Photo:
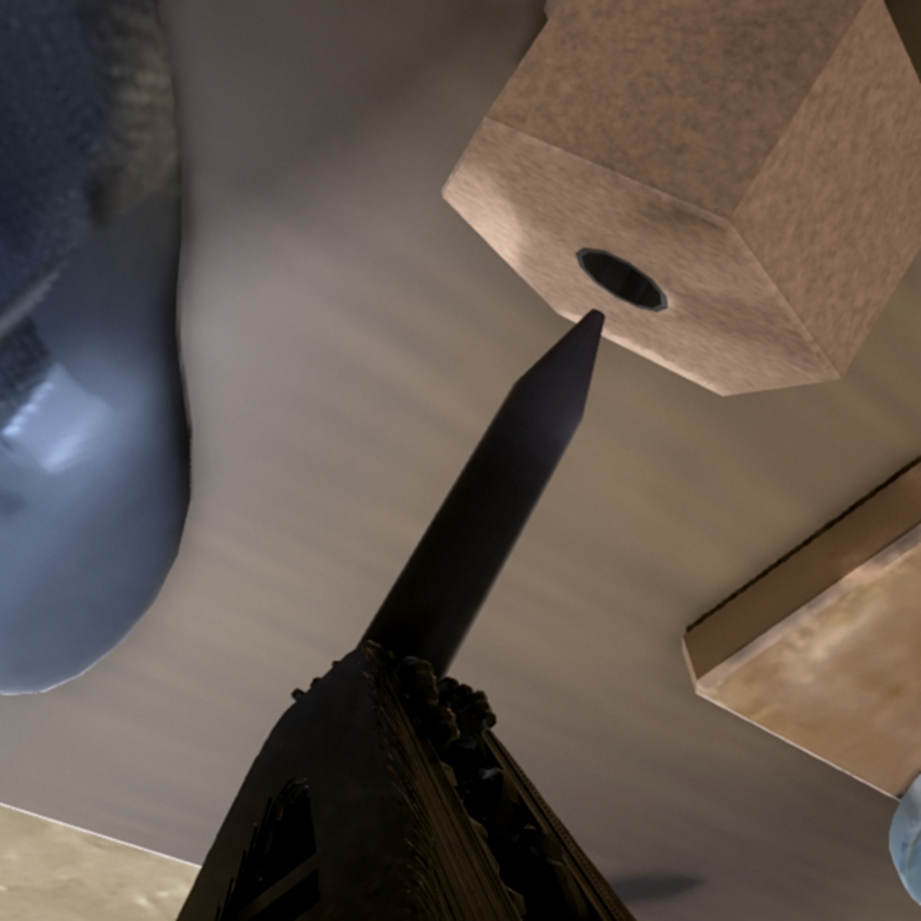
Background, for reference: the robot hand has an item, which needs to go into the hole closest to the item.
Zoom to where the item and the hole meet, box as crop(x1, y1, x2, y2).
crop(380, 150, 840, 610)
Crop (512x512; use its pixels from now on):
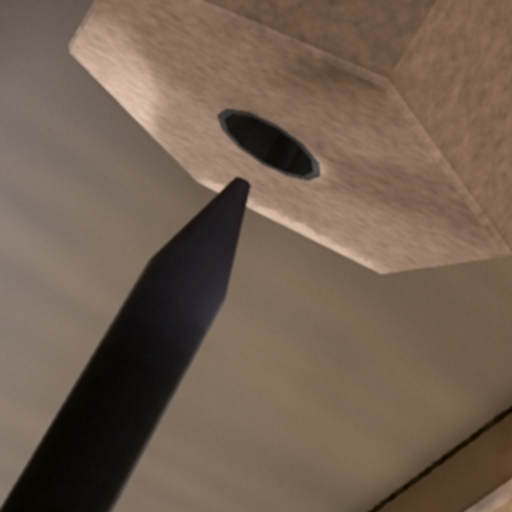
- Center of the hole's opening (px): (268, 145)
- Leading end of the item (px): (242, 182)
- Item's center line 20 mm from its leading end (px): (152, 340)
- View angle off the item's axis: 65°
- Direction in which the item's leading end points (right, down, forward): [0.49, -0.84, 0.23]
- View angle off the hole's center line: 70°
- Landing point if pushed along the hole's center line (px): (271, 137)
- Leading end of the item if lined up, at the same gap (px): (240, 189)
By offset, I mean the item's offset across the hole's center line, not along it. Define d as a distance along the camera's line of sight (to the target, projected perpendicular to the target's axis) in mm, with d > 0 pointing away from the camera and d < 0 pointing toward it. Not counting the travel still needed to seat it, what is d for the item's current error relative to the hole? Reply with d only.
-2.5
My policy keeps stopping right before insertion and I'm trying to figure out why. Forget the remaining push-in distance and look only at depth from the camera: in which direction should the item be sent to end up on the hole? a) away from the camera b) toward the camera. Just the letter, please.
a
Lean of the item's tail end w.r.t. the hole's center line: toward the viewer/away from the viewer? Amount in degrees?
8° toward
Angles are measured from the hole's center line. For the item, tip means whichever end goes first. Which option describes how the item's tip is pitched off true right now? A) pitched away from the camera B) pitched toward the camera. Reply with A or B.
A
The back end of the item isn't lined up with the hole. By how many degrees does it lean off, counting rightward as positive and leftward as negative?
+3°
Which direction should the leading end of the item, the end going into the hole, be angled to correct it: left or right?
right
